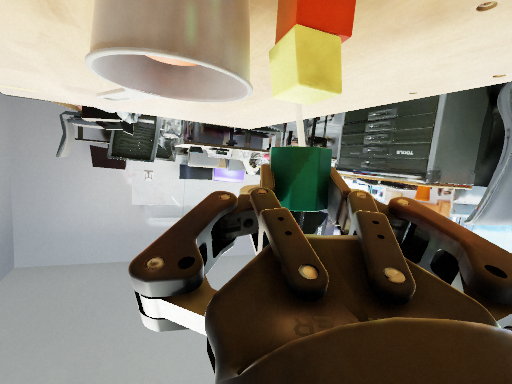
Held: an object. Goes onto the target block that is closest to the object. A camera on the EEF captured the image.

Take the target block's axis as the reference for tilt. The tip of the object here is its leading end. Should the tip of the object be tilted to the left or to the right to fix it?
The tip should be tilted to the right.
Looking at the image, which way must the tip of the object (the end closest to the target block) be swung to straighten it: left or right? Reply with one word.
right
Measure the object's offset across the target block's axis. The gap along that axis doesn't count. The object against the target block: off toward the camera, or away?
away
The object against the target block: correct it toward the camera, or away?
toward the camera
